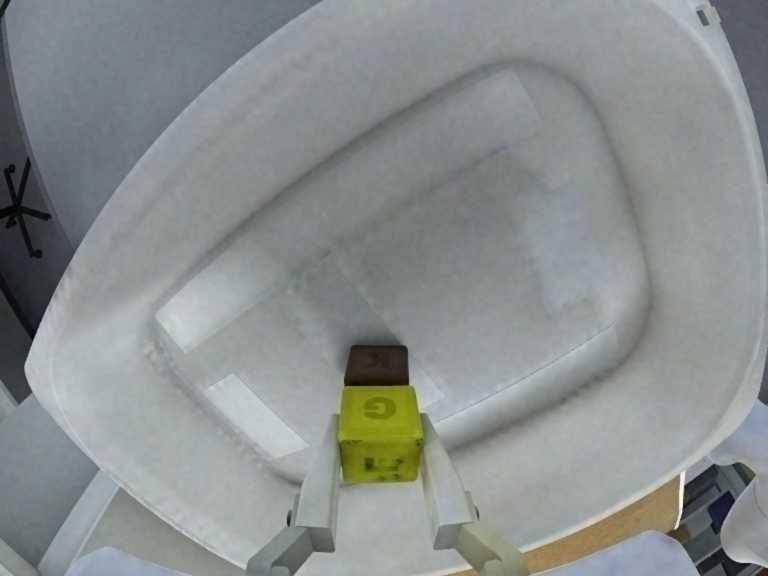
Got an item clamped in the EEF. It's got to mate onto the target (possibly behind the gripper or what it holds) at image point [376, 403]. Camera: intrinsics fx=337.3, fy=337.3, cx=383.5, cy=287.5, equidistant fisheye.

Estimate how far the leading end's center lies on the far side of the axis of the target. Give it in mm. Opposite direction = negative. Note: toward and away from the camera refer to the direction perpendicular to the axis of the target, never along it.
-8

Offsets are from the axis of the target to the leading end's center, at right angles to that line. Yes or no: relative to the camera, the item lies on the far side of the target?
No

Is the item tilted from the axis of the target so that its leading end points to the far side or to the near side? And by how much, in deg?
far side, 1°

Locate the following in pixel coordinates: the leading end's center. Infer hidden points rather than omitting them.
(378, 409)

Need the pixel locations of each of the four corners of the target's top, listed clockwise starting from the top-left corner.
(344, 379), (408, 381), (406, 424), (348, 423)

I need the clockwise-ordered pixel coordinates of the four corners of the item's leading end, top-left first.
(342, 384), (414, 383), (410, 431), (346, 432)

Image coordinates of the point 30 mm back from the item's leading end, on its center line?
(380, 452)

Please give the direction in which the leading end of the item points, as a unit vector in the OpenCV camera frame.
[-0.04, -0.39, 0.92]

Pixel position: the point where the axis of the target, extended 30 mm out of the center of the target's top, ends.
(373, 443)

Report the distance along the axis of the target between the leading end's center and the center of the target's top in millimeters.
13 mm

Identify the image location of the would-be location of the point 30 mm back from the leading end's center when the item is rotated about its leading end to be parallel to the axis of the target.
(375, 453)

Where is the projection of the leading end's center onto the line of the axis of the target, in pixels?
(375, 419)

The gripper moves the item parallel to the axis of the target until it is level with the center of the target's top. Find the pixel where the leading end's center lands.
(379, 394)
